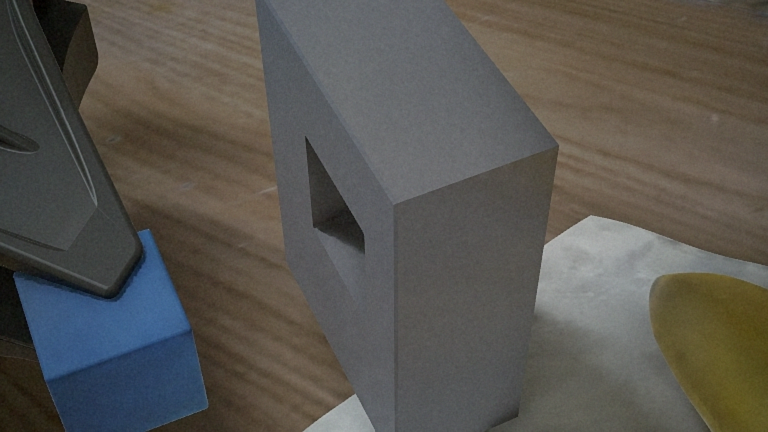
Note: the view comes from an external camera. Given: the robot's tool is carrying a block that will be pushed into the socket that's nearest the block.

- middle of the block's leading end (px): [180, 318]
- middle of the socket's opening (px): [336, 230]
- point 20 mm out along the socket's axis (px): [240, 264]
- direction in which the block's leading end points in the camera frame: [0.91, -0.31, 0.27]
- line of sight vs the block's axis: 85 degrees
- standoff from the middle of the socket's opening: 34.2 mm
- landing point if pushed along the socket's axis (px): [347, 257]
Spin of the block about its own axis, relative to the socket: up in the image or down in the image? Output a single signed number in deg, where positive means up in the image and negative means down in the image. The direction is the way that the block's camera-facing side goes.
0
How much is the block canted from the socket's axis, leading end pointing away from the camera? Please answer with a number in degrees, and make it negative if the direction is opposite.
0
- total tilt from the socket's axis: 1 degree
